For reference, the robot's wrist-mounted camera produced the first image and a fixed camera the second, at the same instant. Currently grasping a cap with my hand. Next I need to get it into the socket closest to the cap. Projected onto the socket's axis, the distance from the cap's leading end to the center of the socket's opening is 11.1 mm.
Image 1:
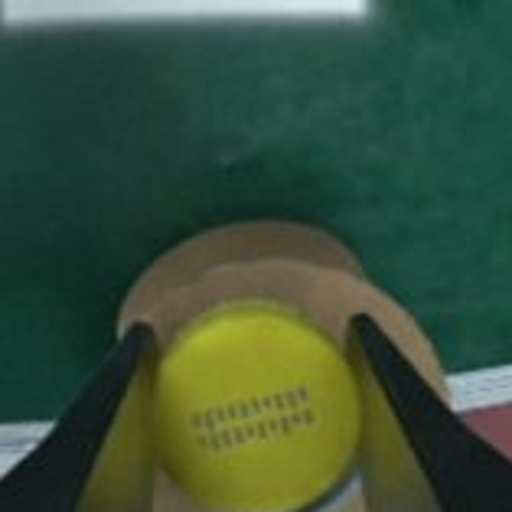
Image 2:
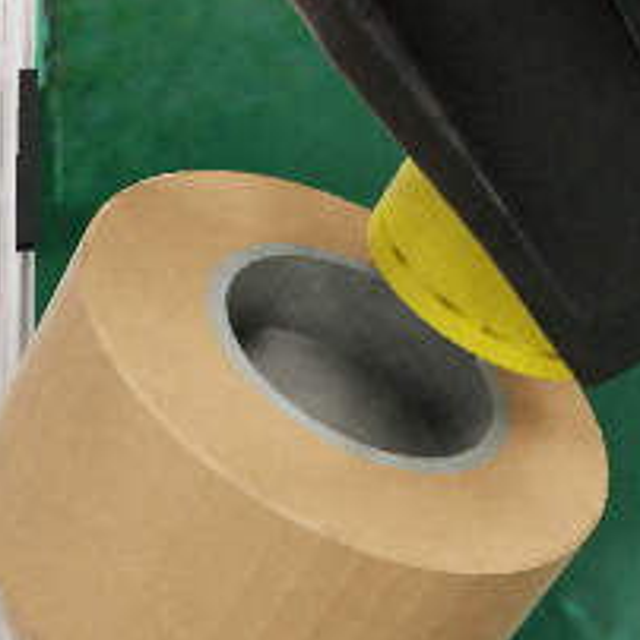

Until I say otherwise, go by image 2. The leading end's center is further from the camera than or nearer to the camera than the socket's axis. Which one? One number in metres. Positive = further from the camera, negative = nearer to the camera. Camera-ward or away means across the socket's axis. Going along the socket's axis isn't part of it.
0.0087
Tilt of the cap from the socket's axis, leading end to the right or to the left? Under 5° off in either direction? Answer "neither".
neither
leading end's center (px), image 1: (253, 392)
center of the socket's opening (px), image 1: (275, 437)
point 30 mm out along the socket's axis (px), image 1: (285, 492)
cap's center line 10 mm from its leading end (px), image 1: (254, 405)
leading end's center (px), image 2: (487, 288)
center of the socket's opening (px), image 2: (364, 352)
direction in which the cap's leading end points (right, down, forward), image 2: [-0.52, 0.73, 0.44]
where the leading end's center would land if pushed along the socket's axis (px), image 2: (442, 357)
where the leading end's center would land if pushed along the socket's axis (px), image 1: (252, 379)
